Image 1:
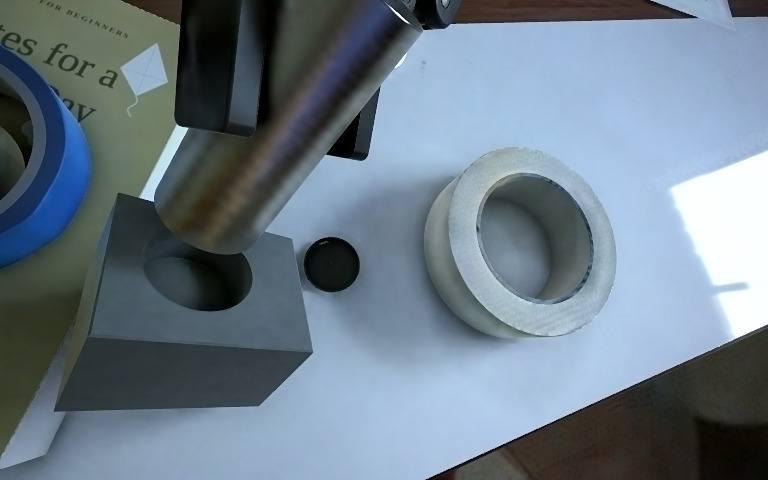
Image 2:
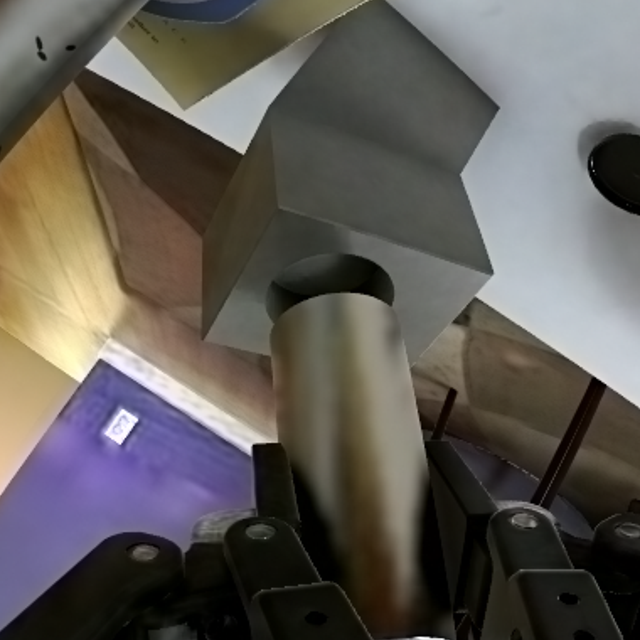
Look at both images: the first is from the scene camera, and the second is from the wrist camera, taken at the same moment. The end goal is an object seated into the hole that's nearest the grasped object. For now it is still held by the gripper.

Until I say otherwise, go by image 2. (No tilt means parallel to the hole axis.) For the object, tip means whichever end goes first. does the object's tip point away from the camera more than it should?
no
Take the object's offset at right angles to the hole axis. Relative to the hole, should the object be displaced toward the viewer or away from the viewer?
Away from the viewer
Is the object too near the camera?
Yes
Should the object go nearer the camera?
No
